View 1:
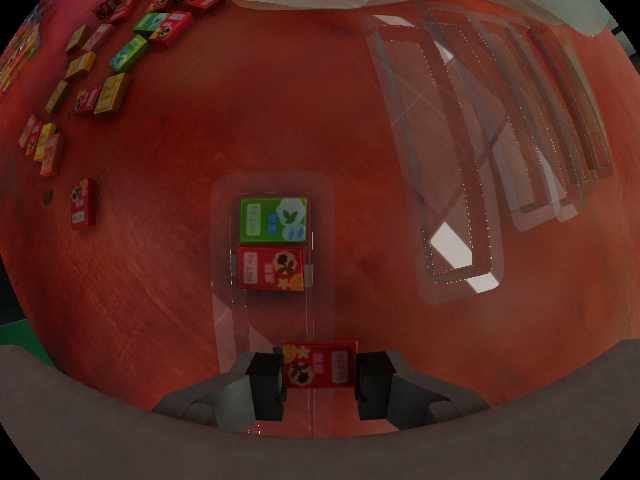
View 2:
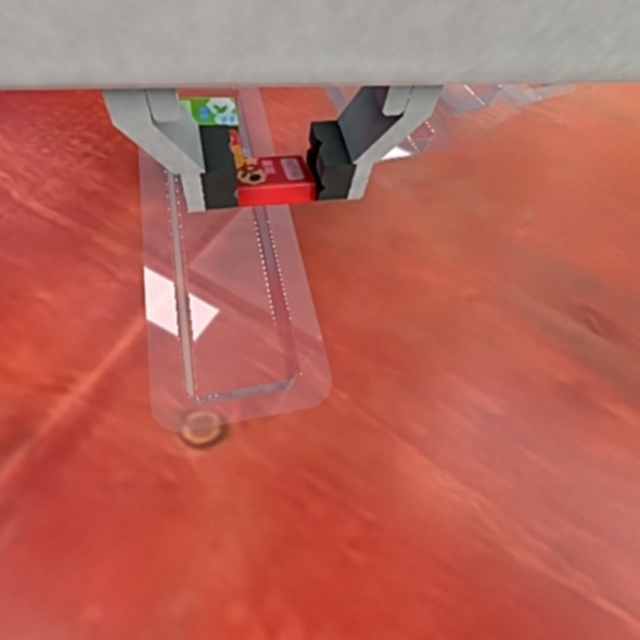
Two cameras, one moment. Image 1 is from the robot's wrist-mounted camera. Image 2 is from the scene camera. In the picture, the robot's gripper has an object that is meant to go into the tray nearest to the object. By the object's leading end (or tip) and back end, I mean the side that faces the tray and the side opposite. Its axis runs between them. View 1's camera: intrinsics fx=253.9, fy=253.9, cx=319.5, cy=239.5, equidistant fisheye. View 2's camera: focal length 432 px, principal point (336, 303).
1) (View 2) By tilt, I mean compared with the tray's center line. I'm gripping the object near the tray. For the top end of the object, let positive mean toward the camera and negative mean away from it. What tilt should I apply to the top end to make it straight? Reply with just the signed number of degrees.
9.5
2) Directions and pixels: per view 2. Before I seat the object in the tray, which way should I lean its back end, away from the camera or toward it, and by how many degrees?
Toward the camera, by 9.5 degrees.
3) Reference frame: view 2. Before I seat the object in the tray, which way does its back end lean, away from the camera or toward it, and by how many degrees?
Away from the camera, by 9.5 degrees.
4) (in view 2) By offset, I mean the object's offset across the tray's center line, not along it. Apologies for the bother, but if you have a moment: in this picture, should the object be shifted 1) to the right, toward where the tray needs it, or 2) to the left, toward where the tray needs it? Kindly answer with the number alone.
2
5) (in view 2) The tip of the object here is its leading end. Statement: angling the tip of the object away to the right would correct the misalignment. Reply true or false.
false
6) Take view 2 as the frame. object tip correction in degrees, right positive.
-2.5
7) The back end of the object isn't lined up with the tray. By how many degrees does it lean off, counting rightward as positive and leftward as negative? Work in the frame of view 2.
-2.5°
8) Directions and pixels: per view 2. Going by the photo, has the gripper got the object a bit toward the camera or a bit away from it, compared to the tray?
A bit away from the camera, 4 mm.
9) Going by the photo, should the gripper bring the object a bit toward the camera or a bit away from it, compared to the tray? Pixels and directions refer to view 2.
A bit toward the camera, 4 mm.
